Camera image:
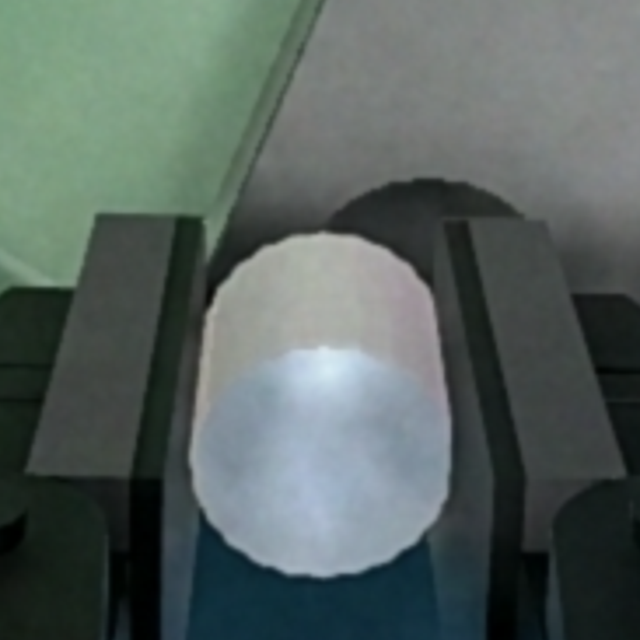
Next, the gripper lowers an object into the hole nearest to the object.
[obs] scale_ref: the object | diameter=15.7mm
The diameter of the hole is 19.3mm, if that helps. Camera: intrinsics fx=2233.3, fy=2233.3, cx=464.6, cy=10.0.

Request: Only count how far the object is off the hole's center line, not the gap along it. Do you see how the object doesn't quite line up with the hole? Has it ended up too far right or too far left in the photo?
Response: It's ended up too far left.

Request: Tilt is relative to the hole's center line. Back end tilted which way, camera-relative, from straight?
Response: Away from the camera.

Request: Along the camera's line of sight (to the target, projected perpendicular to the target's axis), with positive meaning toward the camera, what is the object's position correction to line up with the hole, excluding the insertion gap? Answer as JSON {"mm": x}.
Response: {"mm": -0.7}
